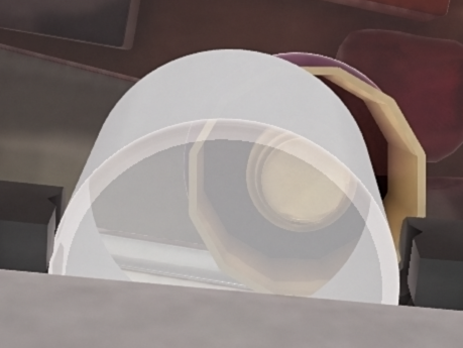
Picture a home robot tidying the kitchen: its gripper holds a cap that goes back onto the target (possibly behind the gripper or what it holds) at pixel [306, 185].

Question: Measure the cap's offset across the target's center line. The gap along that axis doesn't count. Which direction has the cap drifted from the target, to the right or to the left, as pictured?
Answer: It has drifted to the left.

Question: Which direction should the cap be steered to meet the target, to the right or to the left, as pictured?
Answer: It should be steered to the right.

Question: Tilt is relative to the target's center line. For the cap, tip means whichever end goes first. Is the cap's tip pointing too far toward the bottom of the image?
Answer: No

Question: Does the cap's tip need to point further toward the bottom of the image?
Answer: Yes

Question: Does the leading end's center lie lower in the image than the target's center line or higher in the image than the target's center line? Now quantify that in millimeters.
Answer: Higher, 0.2 mm

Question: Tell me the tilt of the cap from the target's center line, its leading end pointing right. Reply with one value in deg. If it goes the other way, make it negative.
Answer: 0.1
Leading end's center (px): (229, 187)
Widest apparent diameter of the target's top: 244 px
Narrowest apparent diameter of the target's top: 237 px
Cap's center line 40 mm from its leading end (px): (227, 276)
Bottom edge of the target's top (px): (306, 307)

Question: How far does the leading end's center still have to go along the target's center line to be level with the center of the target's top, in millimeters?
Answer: Can't tell exactly when looking along the axis: roughly 0 to 18 mm. A look from the side would help.
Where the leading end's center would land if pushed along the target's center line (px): (230, 183)
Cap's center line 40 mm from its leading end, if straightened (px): (227, 213)
